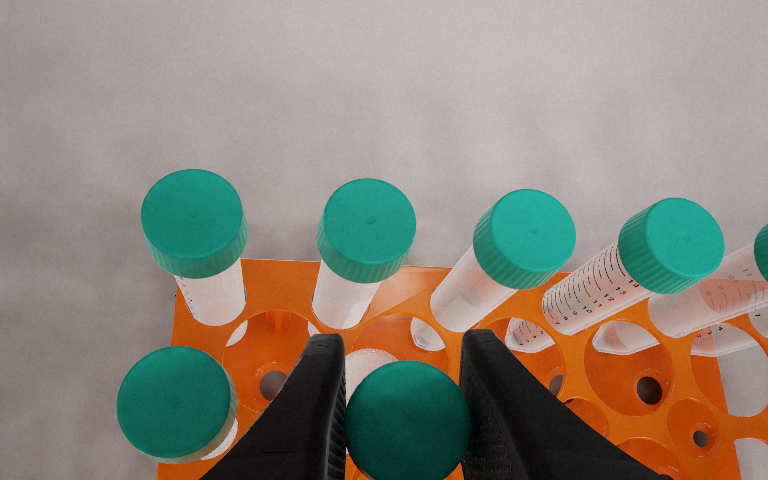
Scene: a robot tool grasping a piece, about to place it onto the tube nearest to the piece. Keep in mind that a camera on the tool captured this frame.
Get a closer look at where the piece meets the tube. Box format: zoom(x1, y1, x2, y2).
zoom(280, 230, 530, 480)
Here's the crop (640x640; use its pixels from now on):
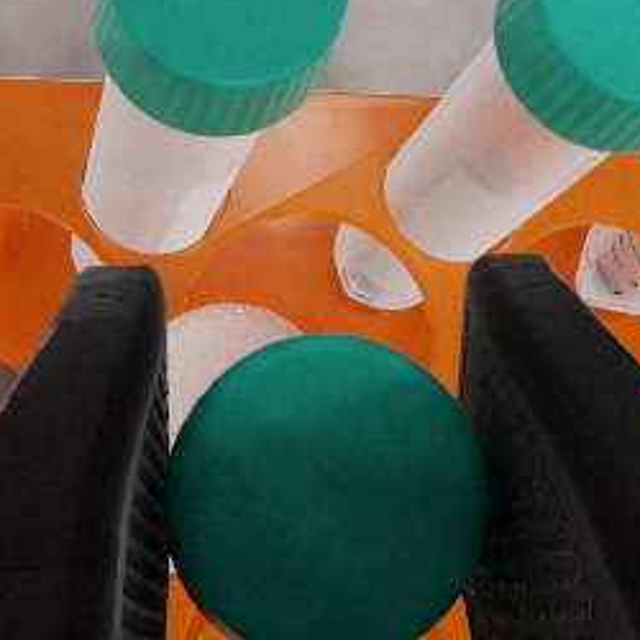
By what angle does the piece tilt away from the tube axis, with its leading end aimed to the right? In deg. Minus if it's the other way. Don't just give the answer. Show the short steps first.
Leading end at [320, 501]
10 mm back along its center line: [328, 494]
If it were straight, that would be at [351, 487]
The difference has a component of 22.8 px to the left
At about 15.78 px/mm, that's 22.8 / 15.78 = 1.4 mm
Its tail end leans asin(1.4 / 10) = 8° that way, so its leading end points to the right
Answer: 8
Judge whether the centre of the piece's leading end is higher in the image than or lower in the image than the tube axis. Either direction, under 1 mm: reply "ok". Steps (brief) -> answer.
Leading end at [320, 501], tube at [231, 412]
Gap along the axis ≈ 10.0 mm
Pushed straight on, it lands at [293, 514]
Its miss has a component of 99.9 px toward the bottom of the picture
Scale that way ≈ 13.9 px/mm
Offset = 99.9 / 13.9 = 7.2 mm
Answer: lower
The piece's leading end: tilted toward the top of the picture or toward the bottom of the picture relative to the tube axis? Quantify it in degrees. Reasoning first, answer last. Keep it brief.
Leading end at [320, 501]
10 mm back along its center line: [328, 494]
If it were straight, that would be at [351, 487]
The difference has a component of 7.4 px toward the bottom of the picture
At about 16.67 px/mm, that's 7.4 / 16.67 = 0.4 mm
Its tail end leans asin(0.4 / 10) = 2° that way, so its leading end points toward the top of the picture
Answer: 2 degrees up
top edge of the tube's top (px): [232, 302]
